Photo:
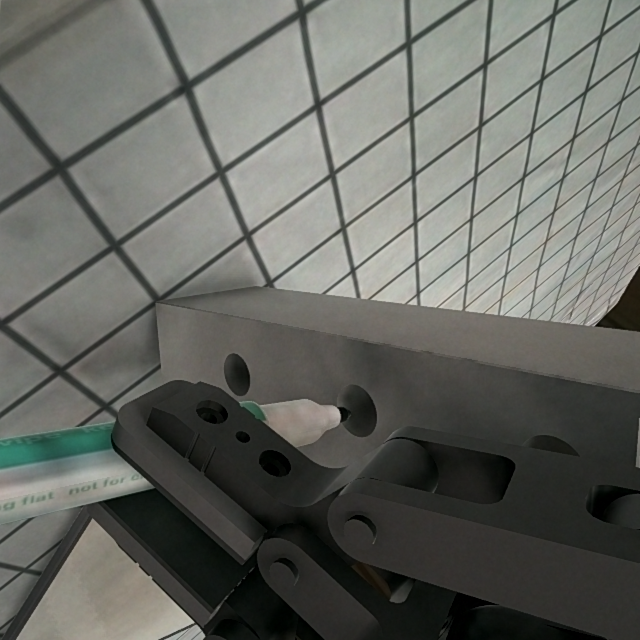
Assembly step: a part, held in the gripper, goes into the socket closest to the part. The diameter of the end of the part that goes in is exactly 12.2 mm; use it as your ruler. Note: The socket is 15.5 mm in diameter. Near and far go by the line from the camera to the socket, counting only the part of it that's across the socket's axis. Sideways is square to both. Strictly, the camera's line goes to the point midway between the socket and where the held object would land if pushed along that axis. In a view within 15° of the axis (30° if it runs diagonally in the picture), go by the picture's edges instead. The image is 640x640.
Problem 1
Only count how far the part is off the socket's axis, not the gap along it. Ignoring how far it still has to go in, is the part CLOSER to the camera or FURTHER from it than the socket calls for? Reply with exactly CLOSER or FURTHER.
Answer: FURTHER
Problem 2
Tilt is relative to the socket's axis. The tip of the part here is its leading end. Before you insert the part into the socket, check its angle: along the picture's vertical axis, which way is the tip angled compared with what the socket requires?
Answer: Down
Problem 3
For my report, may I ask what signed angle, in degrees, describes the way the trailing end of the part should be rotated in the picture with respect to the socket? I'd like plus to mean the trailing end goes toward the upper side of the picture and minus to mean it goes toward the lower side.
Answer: -7°
